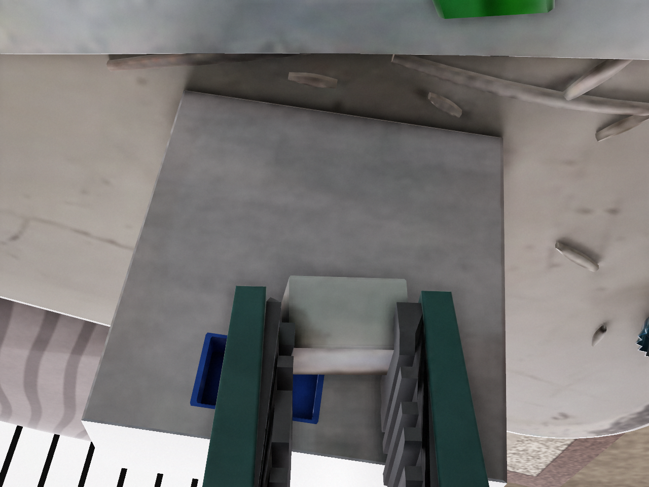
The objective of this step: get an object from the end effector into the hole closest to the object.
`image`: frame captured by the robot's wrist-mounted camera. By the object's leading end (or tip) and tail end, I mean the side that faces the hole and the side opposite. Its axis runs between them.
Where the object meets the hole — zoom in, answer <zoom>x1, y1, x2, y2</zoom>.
<zoom>90, 97, 480, 487</zoom>
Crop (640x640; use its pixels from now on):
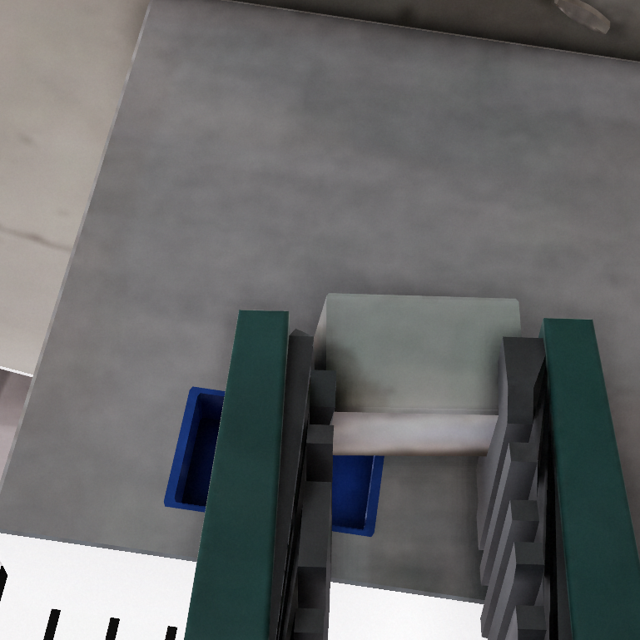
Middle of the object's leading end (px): (410, 399)
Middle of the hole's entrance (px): (279, 459)
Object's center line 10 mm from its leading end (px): (420, 352)
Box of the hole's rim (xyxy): [173, 392, 379, 530]
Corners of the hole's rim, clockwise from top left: (198, 392), (379, 419), (364, 530), (173, 501)
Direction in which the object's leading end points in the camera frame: [-0.07, 0.50, 0.86]
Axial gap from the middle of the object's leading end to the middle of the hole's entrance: 21.1 mm
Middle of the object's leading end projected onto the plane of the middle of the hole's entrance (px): (389, 487)

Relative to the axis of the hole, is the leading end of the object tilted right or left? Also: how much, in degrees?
1 degree right

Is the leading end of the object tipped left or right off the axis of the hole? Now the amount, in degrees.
1 degree right

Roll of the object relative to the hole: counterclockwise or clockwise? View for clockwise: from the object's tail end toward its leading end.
Counterclockwise

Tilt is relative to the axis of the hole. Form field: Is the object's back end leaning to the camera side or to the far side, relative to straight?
The back end leans 3° to the camera side.

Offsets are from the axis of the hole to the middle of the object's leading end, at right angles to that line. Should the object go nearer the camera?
No

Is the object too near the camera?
Yes

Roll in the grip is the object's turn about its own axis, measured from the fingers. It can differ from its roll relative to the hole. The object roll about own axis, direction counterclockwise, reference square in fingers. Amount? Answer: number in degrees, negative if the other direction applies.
2

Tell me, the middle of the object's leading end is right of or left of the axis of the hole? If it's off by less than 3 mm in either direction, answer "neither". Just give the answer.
Right

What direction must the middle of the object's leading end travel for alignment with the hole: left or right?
Left
